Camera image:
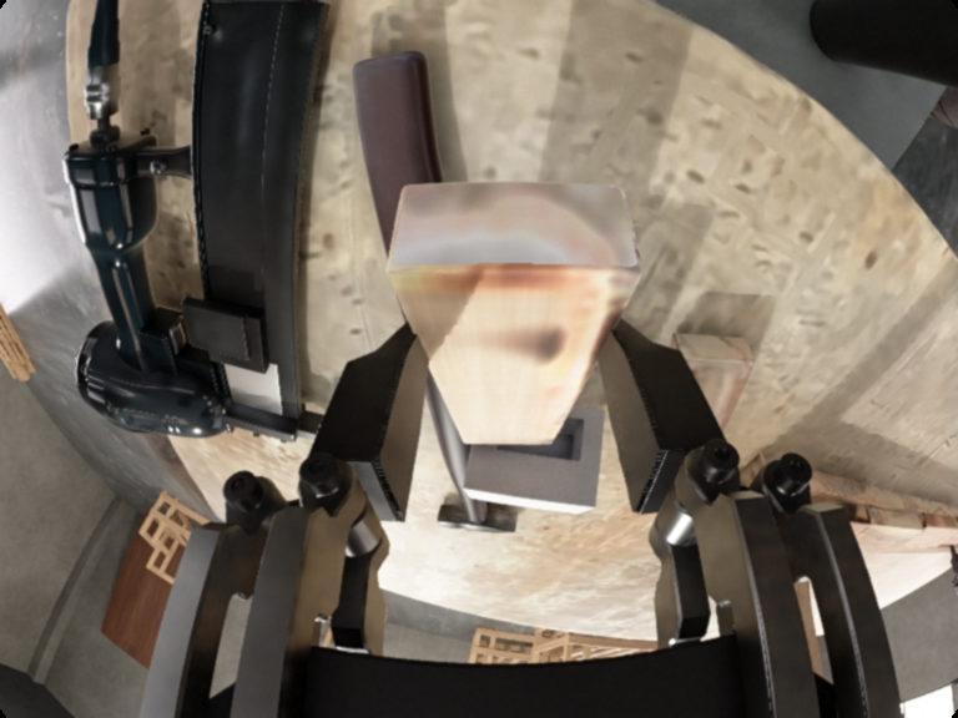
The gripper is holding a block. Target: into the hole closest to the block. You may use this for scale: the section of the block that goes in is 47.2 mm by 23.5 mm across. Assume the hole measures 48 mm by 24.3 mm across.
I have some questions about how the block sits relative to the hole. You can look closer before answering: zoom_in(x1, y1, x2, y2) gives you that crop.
zoom_in(380, 220, 670, 510)
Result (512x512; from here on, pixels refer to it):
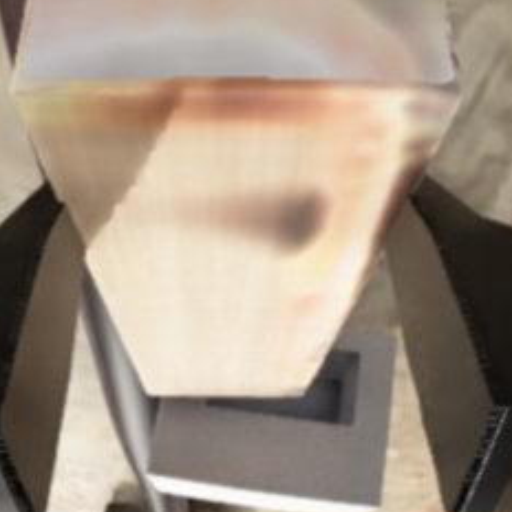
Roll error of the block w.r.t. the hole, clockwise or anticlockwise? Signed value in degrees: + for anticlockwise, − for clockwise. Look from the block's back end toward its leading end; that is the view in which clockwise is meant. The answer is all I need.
9
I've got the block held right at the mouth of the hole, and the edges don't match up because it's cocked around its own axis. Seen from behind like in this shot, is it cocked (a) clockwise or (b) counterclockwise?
b
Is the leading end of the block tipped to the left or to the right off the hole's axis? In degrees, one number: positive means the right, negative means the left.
0
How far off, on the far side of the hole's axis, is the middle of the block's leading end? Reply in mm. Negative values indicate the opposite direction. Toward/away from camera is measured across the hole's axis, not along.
1
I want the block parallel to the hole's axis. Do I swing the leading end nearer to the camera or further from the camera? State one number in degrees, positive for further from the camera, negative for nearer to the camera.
-2
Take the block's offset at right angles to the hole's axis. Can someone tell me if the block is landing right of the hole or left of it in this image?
It's landing left of it.
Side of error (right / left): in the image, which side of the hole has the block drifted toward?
Left
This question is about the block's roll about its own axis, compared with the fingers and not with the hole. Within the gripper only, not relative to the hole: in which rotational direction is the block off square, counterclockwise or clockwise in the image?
Clockwise
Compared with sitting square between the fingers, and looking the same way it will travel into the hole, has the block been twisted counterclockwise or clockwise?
clockwise
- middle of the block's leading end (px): (225, 359)
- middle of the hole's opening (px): (282, 378)
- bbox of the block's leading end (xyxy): [146, 322, 303, 397]
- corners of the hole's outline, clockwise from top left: (212, 331), (361, 352), (353, 426), (200, 404)
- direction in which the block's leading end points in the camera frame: [0.06, 0.39, 0.92]
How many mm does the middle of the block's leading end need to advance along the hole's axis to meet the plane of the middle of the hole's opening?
Hard to tell from this far: probably 0 to 10 mm. A closer look would settle it.
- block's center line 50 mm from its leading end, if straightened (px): (227, 303)
